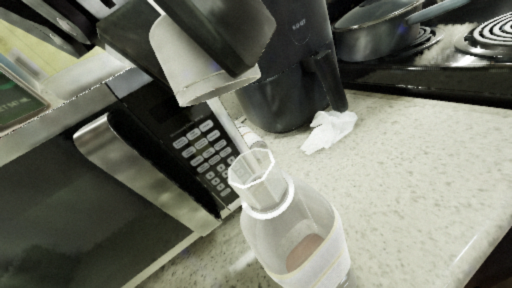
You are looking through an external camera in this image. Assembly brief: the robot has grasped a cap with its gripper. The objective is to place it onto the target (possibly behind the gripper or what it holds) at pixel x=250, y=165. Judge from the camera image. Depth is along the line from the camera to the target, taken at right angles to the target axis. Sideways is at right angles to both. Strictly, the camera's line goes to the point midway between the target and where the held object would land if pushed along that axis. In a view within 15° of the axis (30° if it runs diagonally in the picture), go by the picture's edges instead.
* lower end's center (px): x=222, y=92
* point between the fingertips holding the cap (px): x=228, y=76
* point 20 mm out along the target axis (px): x=230, y=135
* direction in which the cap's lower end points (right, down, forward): [0.38, 0.89, 0.25]
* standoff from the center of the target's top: 37.1 mm
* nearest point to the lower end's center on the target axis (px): x=207, y=101
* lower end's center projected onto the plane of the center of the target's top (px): x=261, y=159
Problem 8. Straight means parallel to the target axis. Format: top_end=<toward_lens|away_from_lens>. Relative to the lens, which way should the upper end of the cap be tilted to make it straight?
top_end=toward_lens
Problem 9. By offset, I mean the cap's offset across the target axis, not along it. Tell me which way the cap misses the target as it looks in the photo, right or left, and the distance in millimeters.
Right, 6.4 millimeters
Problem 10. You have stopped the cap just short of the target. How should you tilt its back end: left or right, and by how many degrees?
Left, 7°
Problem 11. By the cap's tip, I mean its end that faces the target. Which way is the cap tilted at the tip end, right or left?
Left
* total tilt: 21°
